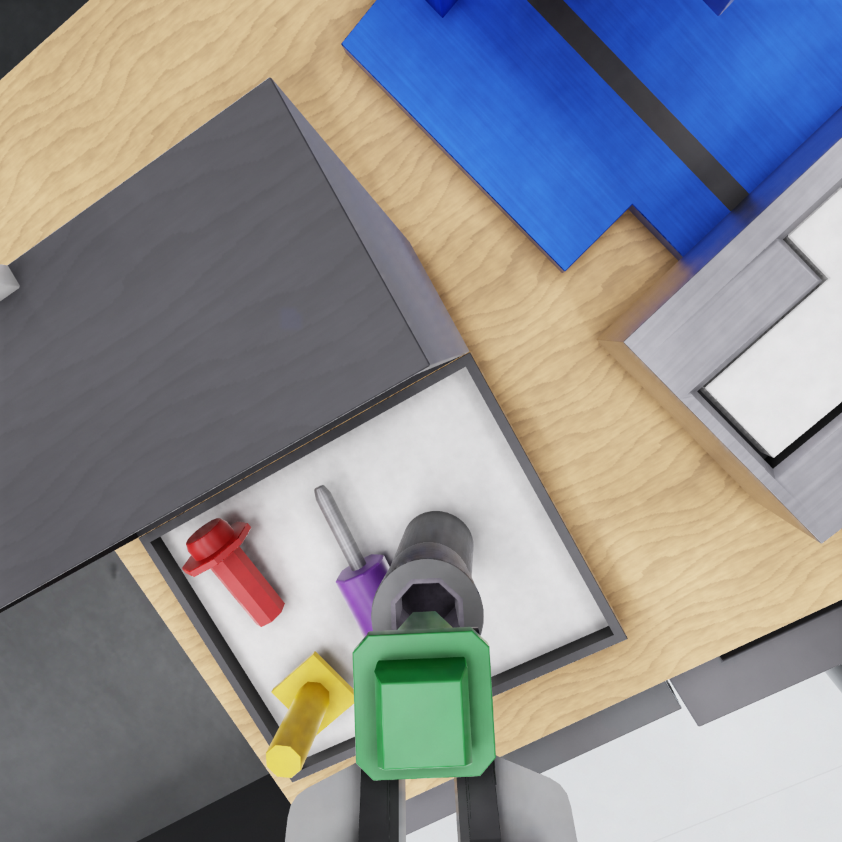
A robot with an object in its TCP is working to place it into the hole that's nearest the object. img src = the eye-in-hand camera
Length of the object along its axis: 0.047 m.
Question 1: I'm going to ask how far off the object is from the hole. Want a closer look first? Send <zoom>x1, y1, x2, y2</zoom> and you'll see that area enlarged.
<zoom>290, 560, 510, 780</zoom>
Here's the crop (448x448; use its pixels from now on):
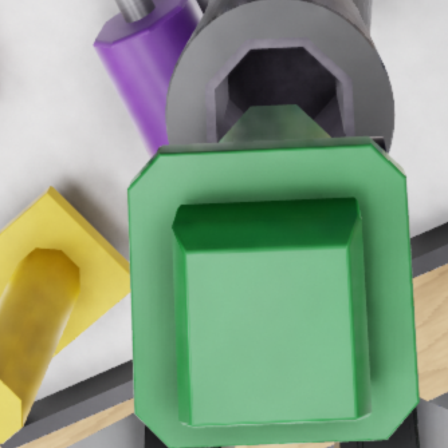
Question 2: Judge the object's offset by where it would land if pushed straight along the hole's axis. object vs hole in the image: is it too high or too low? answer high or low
low
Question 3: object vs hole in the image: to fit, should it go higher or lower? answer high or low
high
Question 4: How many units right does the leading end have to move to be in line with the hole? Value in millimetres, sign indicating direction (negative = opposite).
0.4
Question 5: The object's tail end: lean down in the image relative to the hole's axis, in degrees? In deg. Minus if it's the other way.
1
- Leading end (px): (276,162)
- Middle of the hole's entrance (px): (279,113)
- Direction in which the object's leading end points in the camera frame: [0.02, 0.11, 0.99]
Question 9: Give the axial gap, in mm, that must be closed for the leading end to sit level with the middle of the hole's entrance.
Can't tell exactly from nearly end-on: about 4 to 20 mm. A look from the side would settle it.
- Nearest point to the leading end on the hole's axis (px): (279,133)
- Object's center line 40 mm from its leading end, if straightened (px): (270,290)
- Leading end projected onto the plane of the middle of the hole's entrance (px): (277,140)
